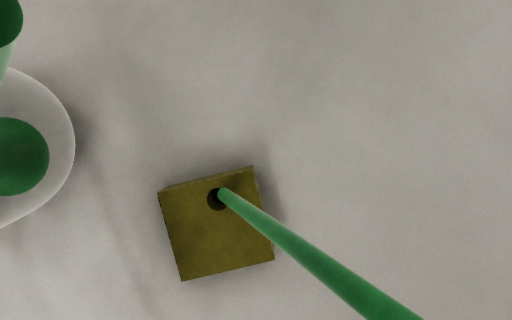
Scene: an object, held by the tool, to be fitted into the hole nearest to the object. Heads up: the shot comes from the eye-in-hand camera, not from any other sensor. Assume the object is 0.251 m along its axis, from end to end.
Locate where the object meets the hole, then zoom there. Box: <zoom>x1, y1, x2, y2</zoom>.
<zoom>170, 130, 270, 230</zoom>
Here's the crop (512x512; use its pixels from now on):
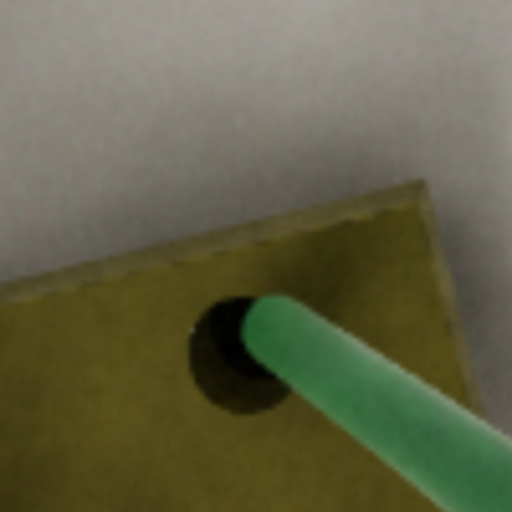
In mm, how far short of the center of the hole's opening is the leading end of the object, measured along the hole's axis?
Unclear from nearly end-on: roughly 0 to 8 mm. A look from the side would help.
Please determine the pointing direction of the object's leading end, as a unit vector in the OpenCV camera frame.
[-0.33, -0.11, 0.94]
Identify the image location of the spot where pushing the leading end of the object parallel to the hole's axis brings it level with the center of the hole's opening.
[279, 325]
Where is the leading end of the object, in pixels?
[276, 330]
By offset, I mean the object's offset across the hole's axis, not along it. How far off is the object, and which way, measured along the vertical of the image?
3.5 mm toward the top
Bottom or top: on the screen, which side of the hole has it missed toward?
top
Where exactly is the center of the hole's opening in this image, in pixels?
[244, 355]
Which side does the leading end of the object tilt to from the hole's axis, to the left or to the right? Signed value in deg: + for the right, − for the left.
-20
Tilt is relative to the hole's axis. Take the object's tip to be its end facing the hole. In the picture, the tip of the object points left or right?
left
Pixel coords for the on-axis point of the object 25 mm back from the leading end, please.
[340, 378]
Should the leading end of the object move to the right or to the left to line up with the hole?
Left
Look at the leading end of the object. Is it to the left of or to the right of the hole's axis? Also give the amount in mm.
Right, 3.9 mm
